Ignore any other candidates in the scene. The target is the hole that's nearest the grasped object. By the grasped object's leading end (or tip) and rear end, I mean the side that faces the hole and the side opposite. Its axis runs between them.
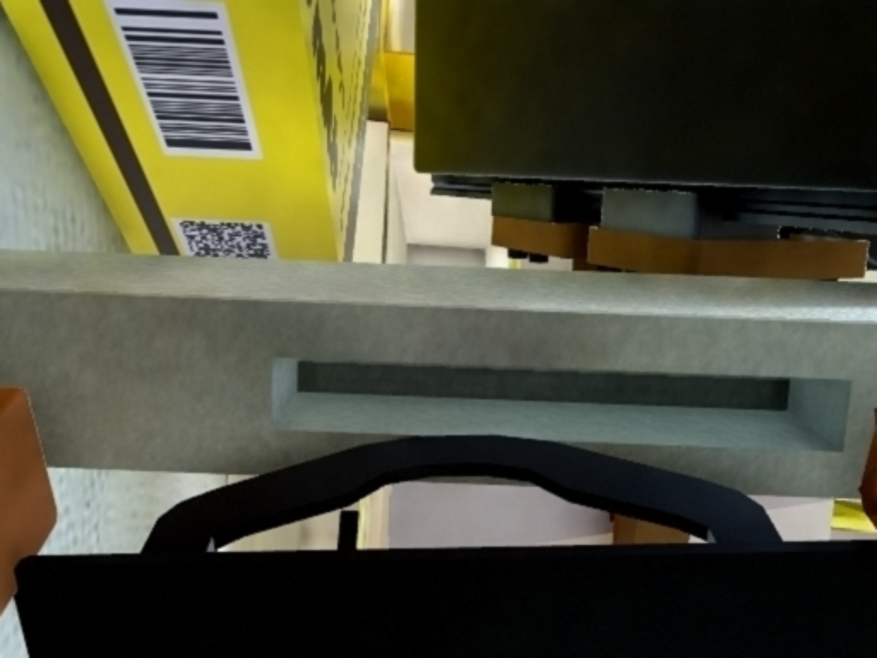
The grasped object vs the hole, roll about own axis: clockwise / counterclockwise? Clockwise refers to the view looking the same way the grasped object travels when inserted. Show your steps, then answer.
Across its leading end, its midline runs from (363, 443) to (550, 439)
Matched to the hole, that would run from (363, 438) to (550, 444)
So it's rolled about 3° counterclockwise
Answer: Counterclockwise
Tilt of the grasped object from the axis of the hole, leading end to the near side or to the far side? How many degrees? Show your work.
If it were straight, the grasped object would be seen about 18° from end-on
It's seen about 30° from end-on
Its rear end leans 30 - 18 = 12° to the far side, so its leading end points to the near side
Answer: 12 degrees to the near side
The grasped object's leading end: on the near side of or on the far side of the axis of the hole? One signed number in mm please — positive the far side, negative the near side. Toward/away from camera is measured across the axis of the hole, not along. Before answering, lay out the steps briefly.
Leading end at (456, 441), hole at (559, 404)
Gap along the axis ≈ 1.2 mm
Pushed straight in, it lands at (456, 437)
Its miss has a component of 10.0 px to the far side
Scale that way ≈ 9.92 px/mm
Offset = 10.0 / 9.92 = 1.0 mm
Answer: +1.0
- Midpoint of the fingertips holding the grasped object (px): (452, 445)
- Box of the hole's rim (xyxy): [271, 357, 852, 452]
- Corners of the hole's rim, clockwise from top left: (271, 357), (852, 379), (843, 452), (271, 429)
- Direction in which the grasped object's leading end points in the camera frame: [0.00, -0.38, 0.92]
